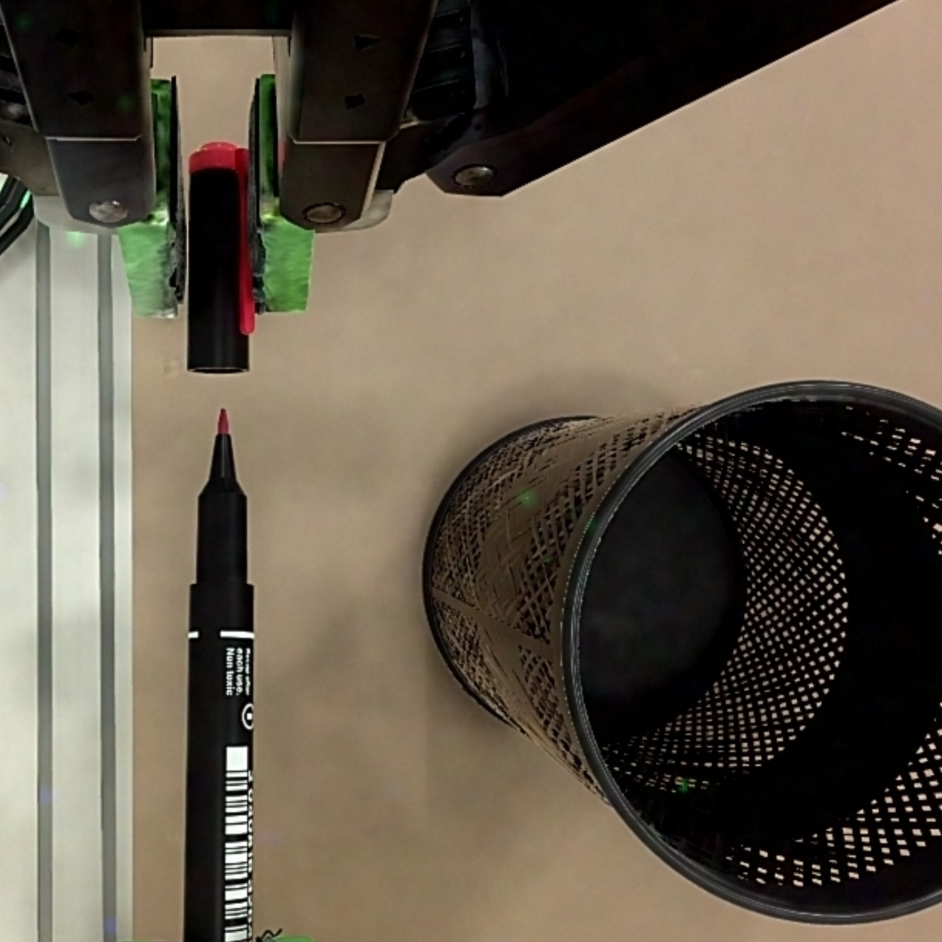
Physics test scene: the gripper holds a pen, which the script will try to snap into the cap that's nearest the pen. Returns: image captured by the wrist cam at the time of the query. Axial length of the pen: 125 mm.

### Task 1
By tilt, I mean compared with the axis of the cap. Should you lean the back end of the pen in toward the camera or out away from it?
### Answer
away
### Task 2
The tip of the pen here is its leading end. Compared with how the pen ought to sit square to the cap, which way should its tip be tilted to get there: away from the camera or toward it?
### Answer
Toward it
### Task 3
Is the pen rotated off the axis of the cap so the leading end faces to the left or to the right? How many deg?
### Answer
0 degrees
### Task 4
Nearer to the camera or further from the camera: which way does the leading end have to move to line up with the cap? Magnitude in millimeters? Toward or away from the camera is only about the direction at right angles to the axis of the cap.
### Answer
Can't tell exactly from this view: probably between 8.0 mm nearer and 3.0 mm further. A closer look or another angle would help.
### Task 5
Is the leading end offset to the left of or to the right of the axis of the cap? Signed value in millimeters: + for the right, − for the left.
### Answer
0.9
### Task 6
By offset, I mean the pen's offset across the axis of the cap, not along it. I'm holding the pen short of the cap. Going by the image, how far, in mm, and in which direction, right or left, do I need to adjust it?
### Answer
0.9 mm, left
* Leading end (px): (223, 408)
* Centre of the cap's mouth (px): (218, 371)
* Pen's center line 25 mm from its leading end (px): (222, 550)
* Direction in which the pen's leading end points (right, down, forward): [0.00, -0.96, 0.28]
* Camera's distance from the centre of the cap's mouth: 16.4 cm
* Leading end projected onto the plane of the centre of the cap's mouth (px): (223, 373)
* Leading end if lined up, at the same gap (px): (218, 406)
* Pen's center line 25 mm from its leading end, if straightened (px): (223, 551)
